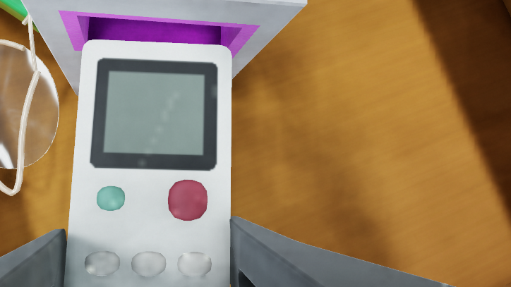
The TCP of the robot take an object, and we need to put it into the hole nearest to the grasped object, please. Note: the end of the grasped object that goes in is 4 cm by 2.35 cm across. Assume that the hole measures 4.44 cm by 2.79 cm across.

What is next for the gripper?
Twist the object 5° clockwise, as seen from its tail end. Then slide it straight in.

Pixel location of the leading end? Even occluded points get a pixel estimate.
[158, 55]

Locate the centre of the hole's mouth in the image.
[158, 39]

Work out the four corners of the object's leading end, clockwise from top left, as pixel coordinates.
[84, 39], [230, 45], [219, 69], [98, 64]

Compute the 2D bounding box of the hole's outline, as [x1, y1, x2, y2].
[76, 15, 242, 57]

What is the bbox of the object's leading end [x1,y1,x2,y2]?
[84, 39, 230, 69]

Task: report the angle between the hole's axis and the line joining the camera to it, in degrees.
70°

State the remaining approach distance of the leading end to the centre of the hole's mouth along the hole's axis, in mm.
5.2 mm

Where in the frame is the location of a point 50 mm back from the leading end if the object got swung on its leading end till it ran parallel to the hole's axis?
[152, 232]

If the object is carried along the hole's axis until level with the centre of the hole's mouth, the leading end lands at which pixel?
[159, 39]

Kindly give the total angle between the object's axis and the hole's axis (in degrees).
0°
